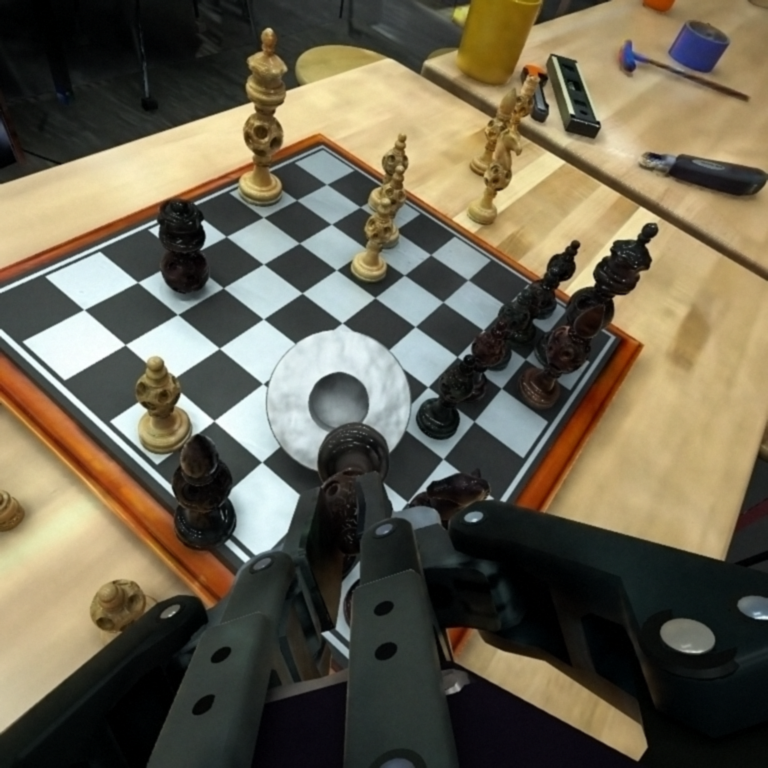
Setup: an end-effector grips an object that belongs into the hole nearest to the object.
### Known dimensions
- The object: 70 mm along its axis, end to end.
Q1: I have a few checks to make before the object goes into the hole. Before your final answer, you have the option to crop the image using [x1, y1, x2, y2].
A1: [220, 290, 490, 560]
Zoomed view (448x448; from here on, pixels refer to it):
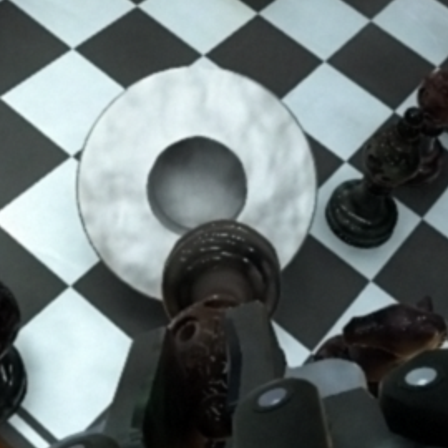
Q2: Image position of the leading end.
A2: [222, 276]
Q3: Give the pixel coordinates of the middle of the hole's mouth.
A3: [197, 187]
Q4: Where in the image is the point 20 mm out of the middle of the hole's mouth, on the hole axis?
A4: [194, 192]
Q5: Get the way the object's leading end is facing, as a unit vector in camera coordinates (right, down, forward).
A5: [-0.05, -0.21, 0.98]
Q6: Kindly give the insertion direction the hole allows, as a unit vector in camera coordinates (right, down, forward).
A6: [-0.04, -0.03, 1.00]
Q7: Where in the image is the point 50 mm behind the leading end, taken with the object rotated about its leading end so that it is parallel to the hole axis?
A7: [217, 323]
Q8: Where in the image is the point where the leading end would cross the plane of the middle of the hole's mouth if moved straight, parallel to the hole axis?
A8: [226, 244]
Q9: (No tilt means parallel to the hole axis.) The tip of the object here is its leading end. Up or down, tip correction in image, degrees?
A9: Down 11°
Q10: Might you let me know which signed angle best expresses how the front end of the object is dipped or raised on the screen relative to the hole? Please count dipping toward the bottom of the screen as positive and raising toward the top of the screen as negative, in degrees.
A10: -11°
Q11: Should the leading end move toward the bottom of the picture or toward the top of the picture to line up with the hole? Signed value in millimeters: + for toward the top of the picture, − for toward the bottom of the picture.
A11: +17.4
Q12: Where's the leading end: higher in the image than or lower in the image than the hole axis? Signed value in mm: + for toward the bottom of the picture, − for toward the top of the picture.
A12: +17.4
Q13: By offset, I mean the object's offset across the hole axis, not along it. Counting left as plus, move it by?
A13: 8.7 mm
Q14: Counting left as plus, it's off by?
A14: -8.7 mm
